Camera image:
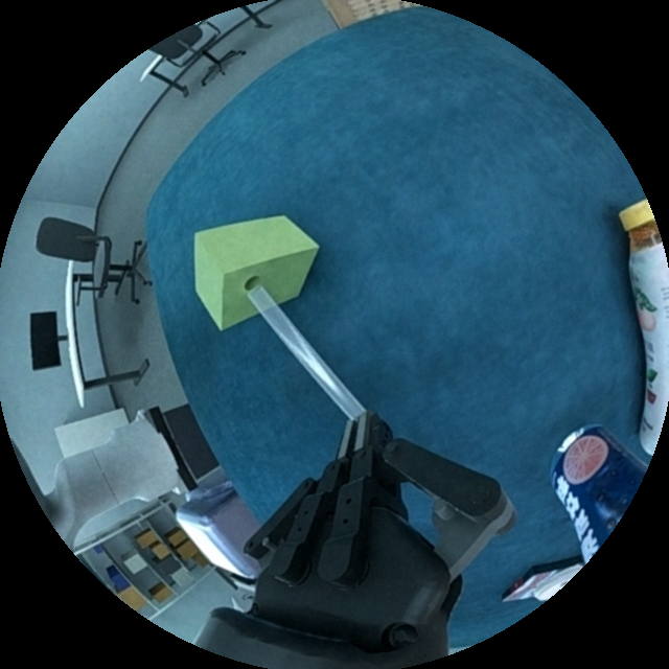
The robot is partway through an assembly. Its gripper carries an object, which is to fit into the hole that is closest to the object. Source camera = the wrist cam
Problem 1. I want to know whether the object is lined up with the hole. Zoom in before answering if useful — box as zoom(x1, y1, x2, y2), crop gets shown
zoom(200, 240, 310, 350)
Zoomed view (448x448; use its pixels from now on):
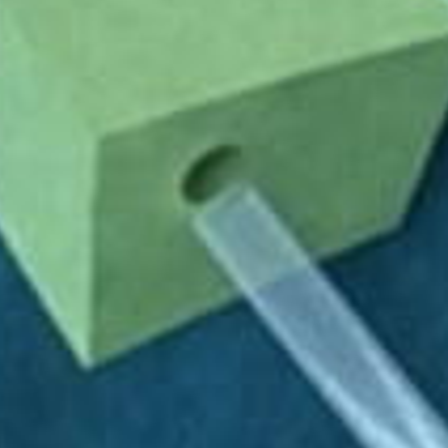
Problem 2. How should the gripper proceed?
Tilt the object's rear end 13.6° to the near side, pivoting on its leading end. Shift the object 2 mm right and 3 mm to the near side. Then push it straight in.
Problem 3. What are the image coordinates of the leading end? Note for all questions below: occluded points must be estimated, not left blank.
[221, 204]
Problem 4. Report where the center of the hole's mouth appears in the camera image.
[213, 174]
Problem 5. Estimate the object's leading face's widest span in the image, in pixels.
71 px
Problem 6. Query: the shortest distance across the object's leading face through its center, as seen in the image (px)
22 px
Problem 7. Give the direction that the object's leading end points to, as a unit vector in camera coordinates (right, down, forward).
[-0.64, -0.77, -0.03]
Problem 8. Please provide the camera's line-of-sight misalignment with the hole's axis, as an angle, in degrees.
56.0°
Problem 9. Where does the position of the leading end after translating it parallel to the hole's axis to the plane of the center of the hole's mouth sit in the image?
[211, 191]
